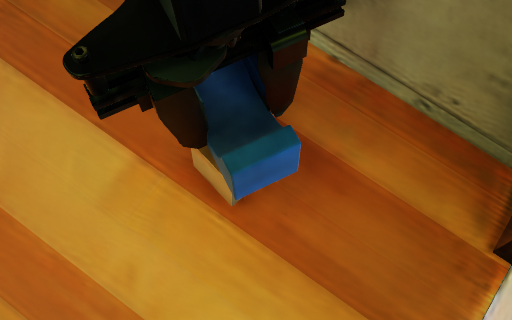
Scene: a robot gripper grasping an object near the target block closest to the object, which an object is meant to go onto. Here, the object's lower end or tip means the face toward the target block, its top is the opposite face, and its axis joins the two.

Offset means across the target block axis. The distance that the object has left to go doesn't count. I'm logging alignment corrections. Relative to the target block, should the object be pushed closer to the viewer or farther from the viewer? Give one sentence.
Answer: It should be pushed closer to the viewer.

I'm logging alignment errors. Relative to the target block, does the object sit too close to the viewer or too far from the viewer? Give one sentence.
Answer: It sits too far from the viewer.

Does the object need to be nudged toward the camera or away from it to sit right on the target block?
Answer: Toward it

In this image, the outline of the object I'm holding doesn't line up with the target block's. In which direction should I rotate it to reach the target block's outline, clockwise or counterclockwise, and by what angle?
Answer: Counterclockwise, 16°.

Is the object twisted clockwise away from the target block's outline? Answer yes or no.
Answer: Yes

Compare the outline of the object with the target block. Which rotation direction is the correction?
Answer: Counterclockwise

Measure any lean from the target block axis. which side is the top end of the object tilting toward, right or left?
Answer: left

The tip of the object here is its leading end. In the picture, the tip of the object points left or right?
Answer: right

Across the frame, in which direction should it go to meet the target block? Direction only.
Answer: left

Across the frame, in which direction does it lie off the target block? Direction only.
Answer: right
